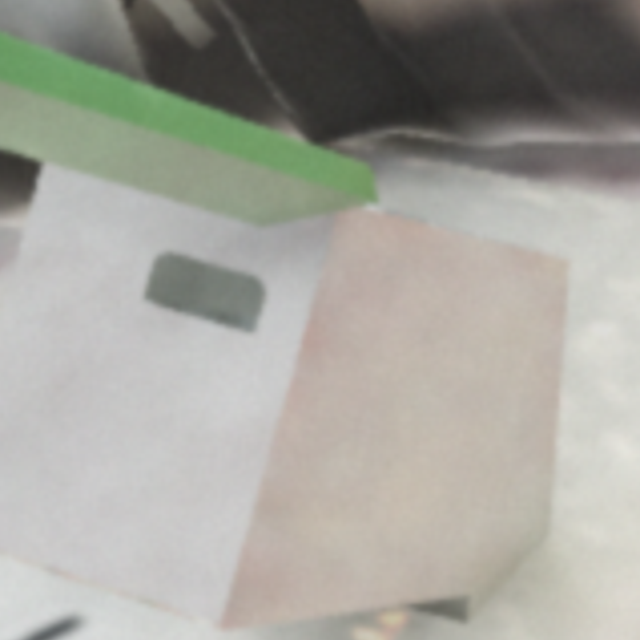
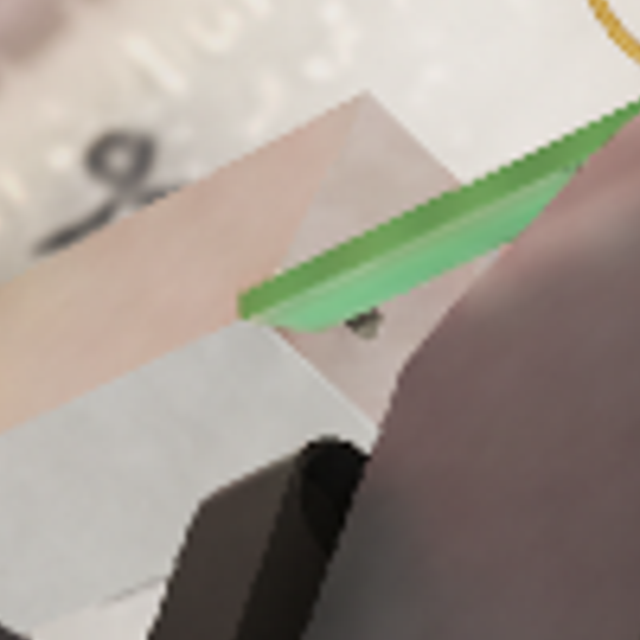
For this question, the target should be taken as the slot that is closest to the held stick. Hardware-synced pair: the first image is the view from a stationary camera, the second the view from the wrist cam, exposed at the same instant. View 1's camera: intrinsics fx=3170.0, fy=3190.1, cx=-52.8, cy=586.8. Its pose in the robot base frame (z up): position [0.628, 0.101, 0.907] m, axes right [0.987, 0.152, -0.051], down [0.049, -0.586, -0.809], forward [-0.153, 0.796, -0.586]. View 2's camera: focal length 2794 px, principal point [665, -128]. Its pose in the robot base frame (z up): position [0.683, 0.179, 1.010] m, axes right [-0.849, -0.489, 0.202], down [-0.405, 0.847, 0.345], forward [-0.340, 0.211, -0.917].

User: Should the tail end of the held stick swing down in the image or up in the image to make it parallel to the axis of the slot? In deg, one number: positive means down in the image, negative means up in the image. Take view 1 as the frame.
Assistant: +1

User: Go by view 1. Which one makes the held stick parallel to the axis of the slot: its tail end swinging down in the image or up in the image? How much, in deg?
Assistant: down, 1 deg

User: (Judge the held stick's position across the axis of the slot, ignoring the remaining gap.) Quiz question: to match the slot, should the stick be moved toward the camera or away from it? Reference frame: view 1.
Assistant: Away from it

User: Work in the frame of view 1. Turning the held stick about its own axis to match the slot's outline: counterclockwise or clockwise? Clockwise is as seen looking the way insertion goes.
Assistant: clockwise

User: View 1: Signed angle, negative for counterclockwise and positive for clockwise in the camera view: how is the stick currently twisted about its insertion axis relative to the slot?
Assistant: -28°

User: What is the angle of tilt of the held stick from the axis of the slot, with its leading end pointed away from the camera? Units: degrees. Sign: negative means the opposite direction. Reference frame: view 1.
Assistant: +1
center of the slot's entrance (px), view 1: [205, 291]
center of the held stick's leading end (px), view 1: [326, 193]
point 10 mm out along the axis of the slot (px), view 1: [148, 282]
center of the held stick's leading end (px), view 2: [268, 317]
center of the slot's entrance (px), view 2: [345, 302]
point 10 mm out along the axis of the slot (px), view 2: [427, 263]
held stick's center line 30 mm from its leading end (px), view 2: [526, 193]
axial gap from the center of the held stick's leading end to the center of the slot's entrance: 0.11 cm
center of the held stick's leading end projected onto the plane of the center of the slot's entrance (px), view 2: [260, 321]
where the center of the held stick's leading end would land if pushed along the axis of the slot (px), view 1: [331, 195]
